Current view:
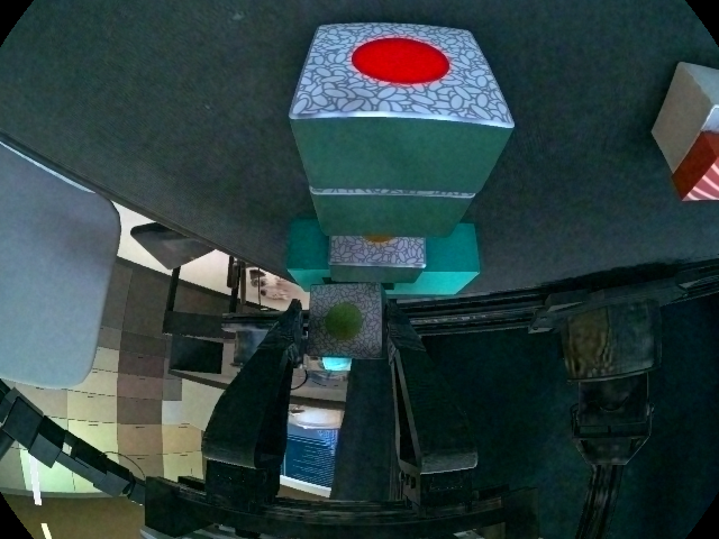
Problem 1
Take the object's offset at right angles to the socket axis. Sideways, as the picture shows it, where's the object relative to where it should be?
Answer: Too far left
